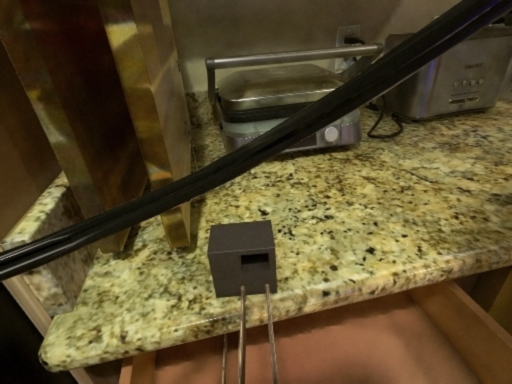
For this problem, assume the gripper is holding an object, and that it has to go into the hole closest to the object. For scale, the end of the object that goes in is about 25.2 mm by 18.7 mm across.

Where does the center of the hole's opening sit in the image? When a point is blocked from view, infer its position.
(254, 262)
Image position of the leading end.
(255, 292)
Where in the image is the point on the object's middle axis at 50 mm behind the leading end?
(256, 335)
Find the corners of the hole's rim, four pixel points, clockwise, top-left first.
(239, 255), (268, 252), (269, 269), (241, 271)
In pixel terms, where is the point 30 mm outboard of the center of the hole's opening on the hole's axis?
(256, 286)
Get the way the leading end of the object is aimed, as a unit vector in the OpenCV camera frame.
[-0.02, -0.29, 0.96]
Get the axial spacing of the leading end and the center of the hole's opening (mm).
31.0 mm
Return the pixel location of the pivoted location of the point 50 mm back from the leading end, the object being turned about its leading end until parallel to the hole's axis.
(258, 346)
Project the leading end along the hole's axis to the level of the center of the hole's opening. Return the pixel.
(253, 267)
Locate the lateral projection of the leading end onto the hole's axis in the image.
(256, 287)
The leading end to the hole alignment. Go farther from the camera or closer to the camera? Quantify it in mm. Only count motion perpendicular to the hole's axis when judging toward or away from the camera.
Closer, 6.5 mm
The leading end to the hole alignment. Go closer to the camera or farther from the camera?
Closer
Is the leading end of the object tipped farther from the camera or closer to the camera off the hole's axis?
Farther
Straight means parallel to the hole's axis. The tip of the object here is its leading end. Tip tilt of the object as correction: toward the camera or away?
As correction, the tip should be tilted 14° toward the camera.
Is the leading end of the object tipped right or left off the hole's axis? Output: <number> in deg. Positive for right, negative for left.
1
